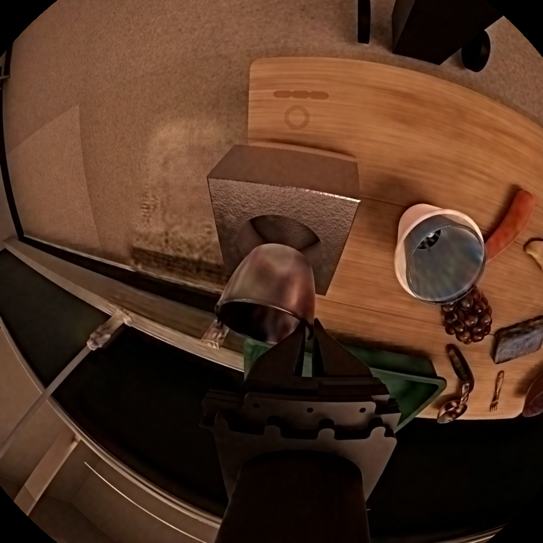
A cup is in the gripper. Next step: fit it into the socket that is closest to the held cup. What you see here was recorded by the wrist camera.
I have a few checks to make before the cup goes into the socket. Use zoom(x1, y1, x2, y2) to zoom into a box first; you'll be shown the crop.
zoom(120, 120, 330, 330)
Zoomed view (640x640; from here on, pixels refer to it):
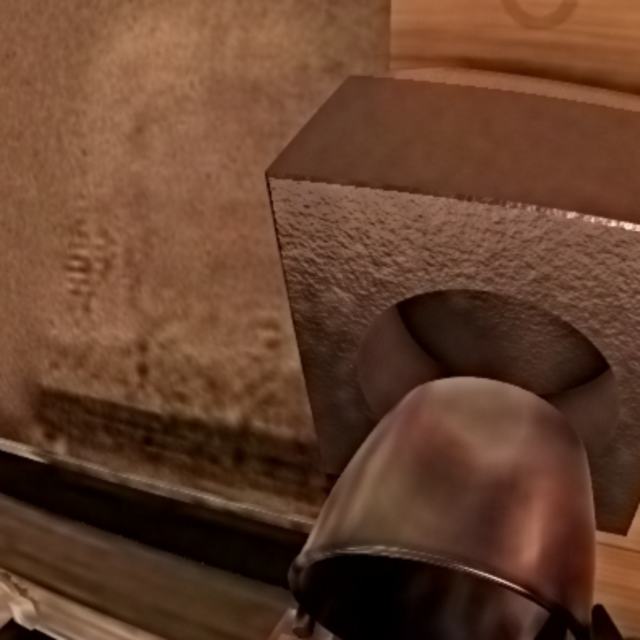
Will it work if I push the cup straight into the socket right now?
No. Move the cup 4.2 mm left and 11.3 mm towards the camera. Then slide it straight in.
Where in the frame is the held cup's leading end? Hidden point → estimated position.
(488,439)
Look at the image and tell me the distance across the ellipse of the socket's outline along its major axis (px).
271
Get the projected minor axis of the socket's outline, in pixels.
178
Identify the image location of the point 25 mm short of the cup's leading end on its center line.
(467,515)
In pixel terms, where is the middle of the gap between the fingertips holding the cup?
(579,627)
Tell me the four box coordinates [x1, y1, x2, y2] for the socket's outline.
[356, 289, 621, 477]
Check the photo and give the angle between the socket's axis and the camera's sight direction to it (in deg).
49.3
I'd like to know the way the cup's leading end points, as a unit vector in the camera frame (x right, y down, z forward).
[0.24, -0.79, 0.56]
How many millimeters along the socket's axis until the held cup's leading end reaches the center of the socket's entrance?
5.1 mm
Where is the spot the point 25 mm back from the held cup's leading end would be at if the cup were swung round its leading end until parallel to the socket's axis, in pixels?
(467,514)
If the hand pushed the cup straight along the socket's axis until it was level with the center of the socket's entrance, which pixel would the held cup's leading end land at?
(492,425)
